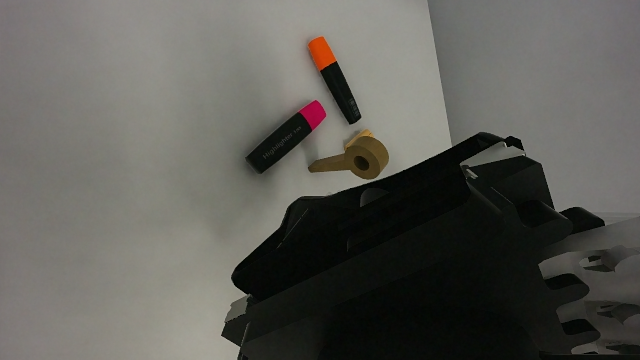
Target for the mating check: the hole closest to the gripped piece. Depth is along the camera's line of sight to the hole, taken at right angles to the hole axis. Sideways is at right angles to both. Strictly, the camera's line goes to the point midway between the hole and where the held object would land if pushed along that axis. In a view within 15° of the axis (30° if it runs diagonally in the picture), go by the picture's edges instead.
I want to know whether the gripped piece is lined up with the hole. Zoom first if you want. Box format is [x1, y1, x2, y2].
[300, 120, 400, 220]
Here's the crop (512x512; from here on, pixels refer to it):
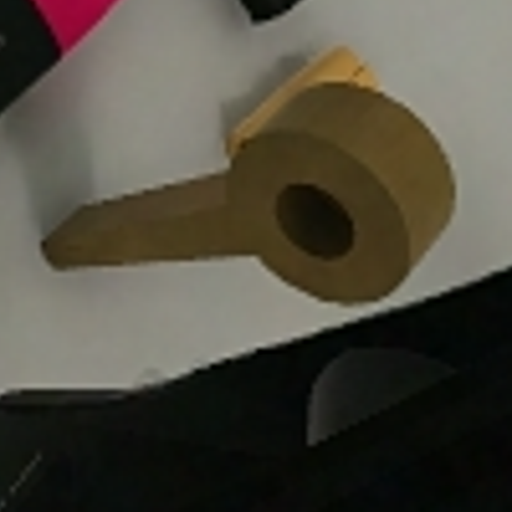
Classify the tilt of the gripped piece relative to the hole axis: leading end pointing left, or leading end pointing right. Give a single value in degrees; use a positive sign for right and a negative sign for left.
1.5
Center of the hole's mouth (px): [313, 222]
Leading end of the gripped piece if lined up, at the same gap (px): [195, 353]
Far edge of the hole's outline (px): [293, 245]
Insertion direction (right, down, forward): [0.60, -0.60, 0.53]
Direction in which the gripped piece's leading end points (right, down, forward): [0.68, -0.69, 0.26]
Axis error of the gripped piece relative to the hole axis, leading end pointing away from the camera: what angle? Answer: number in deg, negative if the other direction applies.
-16.7
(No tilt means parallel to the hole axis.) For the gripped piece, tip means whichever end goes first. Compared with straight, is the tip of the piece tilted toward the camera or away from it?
The tip is tilted 16.7° toward the camera.
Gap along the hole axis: 34 mm
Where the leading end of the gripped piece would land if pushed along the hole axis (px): [329, 227]
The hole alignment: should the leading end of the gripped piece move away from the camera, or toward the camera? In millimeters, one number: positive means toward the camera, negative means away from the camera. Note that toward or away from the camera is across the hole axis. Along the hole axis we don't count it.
-2
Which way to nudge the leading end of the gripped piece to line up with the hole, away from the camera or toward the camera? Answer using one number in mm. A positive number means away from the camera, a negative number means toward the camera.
2
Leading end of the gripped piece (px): [212, 360]
